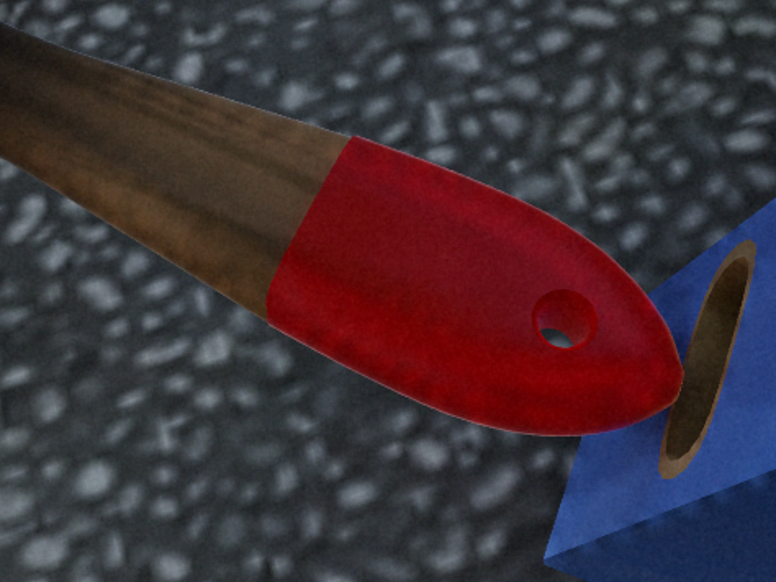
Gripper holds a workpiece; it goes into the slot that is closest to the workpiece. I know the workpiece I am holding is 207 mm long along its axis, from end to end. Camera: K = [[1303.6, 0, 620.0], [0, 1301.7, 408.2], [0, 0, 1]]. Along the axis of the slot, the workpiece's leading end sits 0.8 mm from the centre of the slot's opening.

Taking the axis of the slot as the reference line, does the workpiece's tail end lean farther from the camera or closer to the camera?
Farther
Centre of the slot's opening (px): x=707, y=356
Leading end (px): x=679, y=392
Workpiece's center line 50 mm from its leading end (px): x=296, y=220
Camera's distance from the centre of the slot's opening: 15.7 cm
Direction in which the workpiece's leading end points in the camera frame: [0.91, 0.41, 0.08]
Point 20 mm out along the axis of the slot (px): x=558, y=288
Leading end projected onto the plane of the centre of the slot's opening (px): x=685, y=395
